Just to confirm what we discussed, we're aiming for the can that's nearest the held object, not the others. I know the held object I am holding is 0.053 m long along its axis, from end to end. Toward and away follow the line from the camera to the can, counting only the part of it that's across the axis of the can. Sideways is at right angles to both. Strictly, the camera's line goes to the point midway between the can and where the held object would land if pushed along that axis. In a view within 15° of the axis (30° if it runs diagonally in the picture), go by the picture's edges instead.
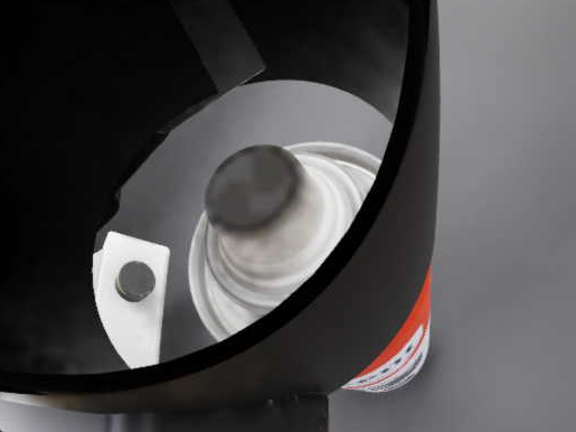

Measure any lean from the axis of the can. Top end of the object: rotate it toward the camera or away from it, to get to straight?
Away
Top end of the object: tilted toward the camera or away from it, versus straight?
Toward
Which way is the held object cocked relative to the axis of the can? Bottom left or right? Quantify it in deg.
1° left
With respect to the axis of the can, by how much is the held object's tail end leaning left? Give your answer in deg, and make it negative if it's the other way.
-1
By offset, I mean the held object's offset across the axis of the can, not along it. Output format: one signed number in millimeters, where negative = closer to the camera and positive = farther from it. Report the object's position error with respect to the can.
-5.0
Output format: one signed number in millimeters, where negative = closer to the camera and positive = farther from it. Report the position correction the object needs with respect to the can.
5.0
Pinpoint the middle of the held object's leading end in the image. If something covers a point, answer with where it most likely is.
(235, 218)
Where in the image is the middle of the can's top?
(250, 186)
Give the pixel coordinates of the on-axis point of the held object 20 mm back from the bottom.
(158, 131)
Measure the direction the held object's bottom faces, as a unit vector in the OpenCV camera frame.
[0.26, 0.49, 0.83]
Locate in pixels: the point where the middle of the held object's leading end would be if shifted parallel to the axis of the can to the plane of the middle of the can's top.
(244, 227)
